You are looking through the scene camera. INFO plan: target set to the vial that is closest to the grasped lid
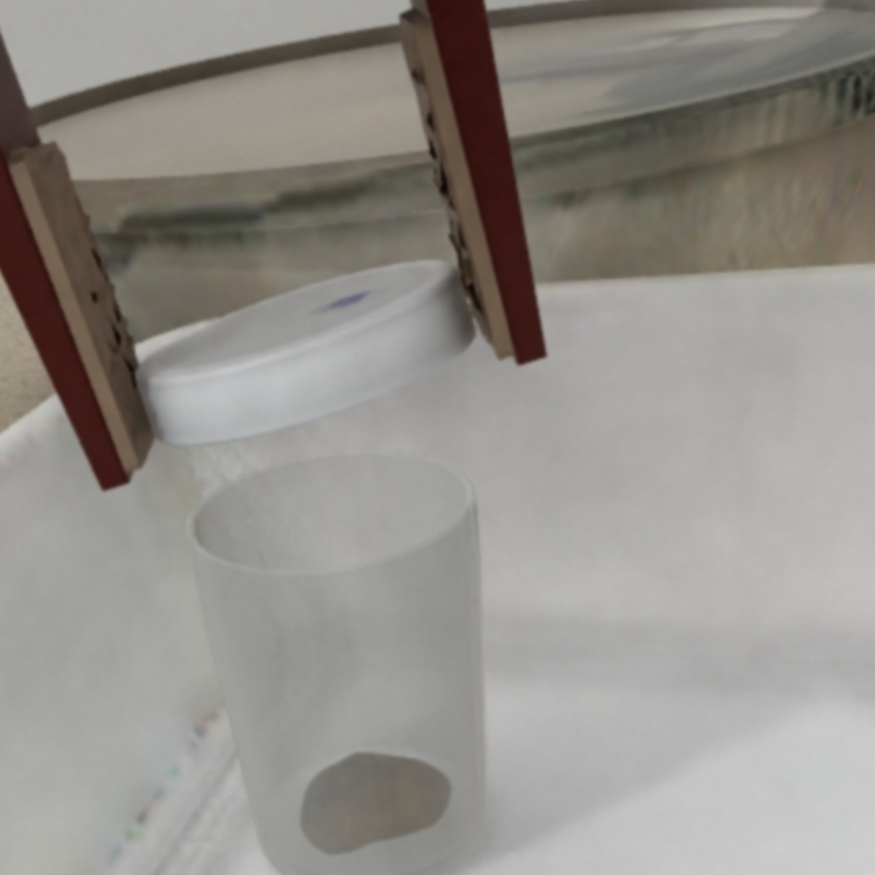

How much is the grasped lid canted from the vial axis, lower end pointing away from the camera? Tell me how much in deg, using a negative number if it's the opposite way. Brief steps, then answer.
If it were straight, the grasped lid would be seen about 72° from end-on
It's seen about 78° from end-on
Its rear end leans 78 - 72 = 6° away from the camera, so its lower end points towards the camera
So: -6
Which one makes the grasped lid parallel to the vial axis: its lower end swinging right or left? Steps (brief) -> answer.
Lower end at (312, 382)
10 mm back along its center line: (289, 308)
If it were straight, that would be at (302, 306)
The difference has a component of 13.0 px left
At about 7.88 px/mm, that's 13.0 / 7.88 = 1.6 mm
Its rear end leans asin(1.6 / 10) = 9° that way, so its lower end points right
So: left
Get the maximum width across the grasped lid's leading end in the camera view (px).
337
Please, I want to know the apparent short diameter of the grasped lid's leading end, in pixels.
70
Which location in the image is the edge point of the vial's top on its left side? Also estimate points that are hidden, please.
(184, 525)
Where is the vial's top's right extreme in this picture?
(475, 483)
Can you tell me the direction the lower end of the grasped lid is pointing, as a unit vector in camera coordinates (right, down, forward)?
[0.31, 0.89, 0.34]
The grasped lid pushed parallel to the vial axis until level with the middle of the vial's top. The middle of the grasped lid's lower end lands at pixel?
(329, 504)
